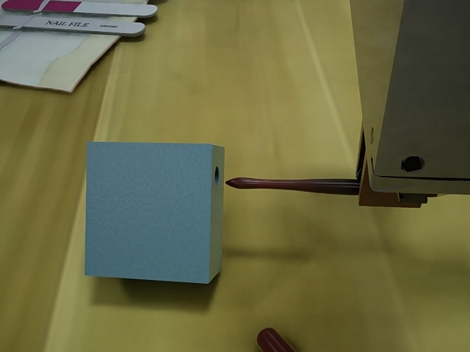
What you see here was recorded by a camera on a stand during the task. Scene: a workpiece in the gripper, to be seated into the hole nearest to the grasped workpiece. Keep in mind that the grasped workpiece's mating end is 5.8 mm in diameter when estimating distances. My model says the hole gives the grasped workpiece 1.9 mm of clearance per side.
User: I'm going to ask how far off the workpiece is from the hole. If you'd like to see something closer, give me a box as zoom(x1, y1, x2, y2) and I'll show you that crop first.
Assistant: zoom(190, 150, 290, 250)
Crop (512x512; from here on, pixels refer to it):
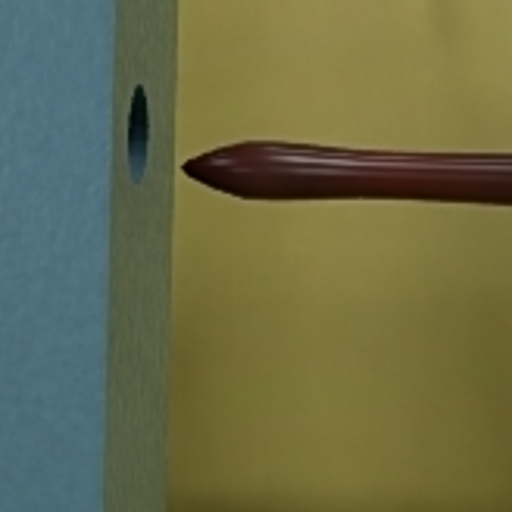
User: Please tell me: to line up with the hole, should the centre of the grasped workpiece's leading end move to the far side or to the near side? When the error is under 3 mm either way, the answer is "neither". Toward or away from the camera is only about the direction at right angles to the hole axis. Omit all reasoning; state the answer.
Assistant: neither
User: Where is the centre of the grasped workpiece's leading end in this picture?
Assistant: (179, 167)
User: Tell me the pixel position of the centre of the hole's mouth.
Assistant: (138, 134)
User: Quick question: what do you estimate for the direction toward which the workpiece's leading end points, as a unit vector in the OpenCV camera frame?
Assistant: [-0.99, -0.03, 0.13]
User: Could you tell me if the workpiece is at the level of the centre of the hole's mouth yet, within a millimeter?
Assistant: No
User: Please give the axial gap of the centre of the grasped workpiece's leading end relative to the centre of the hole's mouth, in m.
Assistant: 0.0043
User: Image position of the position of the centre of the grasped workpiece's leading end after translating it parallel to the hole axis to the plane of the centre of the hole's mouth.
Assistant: (135, 166)
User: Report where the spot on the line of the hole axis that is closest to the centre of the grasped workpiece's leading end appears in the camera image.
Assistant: (182, 135)
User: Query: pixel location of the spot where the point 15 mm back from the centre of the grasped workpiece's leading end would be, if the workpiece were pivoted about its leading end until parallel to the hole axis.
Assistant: (336, 172)
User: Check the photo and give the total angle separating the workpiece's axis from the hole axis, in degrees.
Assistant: 1.8
